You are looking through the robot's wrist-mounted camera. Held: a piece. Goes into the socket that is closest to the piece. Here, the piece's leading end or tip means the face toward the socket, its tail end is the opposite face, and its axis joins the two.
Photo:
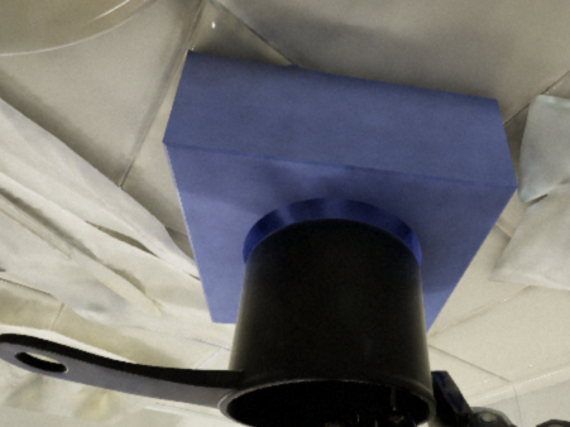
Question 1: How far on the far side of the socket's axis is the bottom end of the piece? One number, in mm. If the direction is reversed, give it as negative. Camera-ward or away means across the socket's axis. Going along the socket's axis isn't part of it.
-0.8

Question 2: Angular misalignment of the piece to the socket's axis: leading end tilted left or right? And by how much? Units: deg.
left, 0.7 degrees

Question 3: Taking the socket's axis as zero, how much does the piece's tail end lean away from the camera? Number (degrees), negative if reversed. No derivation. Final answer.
2.7

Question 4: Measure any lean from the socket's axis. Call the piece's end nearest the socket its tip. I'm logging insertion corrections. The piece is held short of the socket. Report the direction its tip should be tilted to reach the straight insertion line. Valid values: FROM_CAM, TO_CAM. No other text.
FROM_CAM
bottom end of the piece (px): [333, 270]
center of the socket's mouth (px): [333, 265]
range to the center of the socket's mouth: 18.6 cm
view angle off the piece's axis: 55.4 degrees
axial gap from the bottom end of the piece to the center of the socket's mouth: 3.2 mm
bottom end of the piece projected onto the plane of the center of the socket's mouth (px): [333, 264]
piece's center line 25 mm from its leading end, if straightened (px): [332, 322]
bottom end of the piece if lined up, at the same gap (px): [333, 271]
